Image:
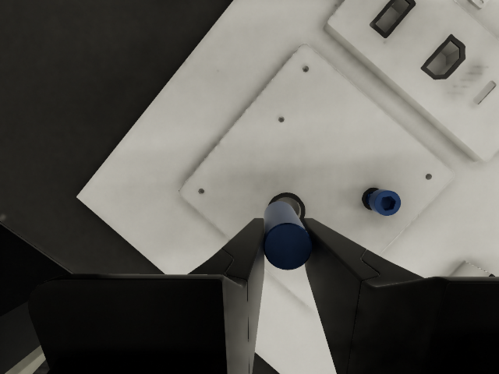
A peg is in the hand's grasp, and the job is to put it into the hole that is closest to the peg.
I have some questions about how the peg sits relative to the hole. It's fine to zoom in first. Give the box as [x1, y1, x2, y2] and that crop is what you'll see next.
[230, 160, 330, 260]
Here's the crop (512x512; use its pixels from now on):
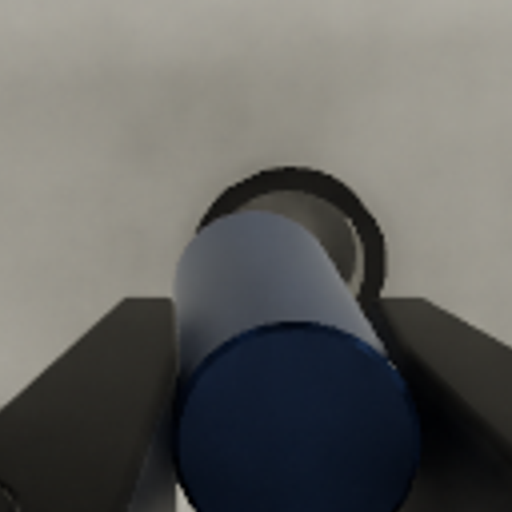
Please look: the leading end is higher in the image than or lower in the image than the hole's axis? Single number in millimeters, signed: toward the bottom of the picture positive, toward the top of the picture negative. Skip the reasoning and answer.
-1
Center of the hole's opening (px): [287, 266]
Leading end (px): [253, 289]
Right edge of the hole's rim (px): [365, 266]
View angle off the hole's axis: 10°
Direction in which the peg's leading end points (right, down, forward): [0.06, -0.09, 0.99]
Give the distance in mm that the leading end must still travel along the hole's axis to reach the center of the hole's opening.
Hard to tell from nearly end-on: roughly 12 to 29 mm. A side view would settle it.
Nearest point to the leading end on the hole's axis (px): [301, 295]
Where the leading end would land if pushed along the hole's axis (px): [245, 260]
